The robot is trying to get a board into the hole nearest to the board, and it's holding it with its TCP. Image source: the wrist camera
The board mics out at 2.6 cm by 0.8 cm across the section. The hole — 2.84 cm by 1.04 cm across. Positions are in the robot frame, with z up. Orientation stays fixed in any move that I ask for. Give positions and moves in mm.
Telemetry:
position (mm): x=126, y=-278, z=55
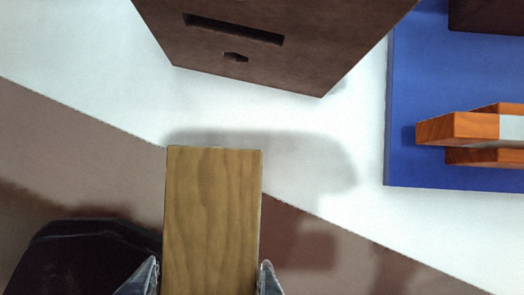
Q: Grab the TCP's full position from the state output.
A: x=126, y=-278, z=55

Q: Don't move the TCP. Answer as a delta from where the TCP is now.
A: x=0, y=0, z=0
